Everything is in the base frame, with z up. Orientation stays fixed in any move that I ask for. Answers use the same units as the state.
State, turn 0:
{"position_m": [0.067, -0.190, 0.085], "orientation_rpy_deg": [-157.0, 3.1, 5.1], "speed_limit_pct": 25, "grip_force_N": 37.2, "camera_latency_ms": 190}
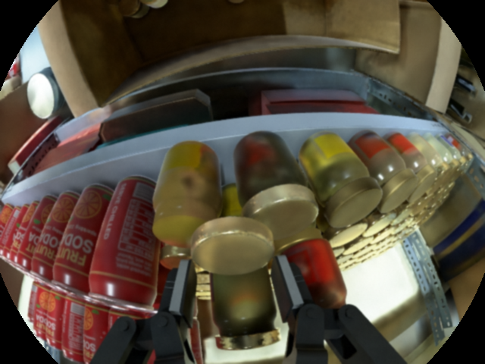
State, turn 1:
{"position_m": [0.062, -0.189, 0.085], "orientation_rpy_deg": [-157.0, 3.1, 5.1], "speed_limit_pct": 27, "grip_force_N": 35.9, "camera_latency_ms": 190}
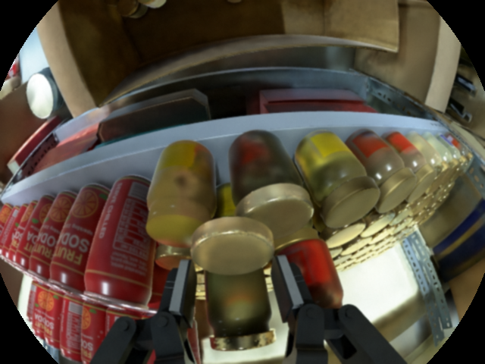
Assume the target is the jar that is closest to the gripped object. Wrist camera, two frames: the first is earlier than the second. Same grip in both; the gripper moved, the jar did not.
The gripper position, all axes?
[0.062, -0.189, 0.085]
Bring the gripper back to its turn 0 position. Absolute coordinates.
[0.067, -0.190, 0.085]
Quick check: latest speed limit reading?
27%
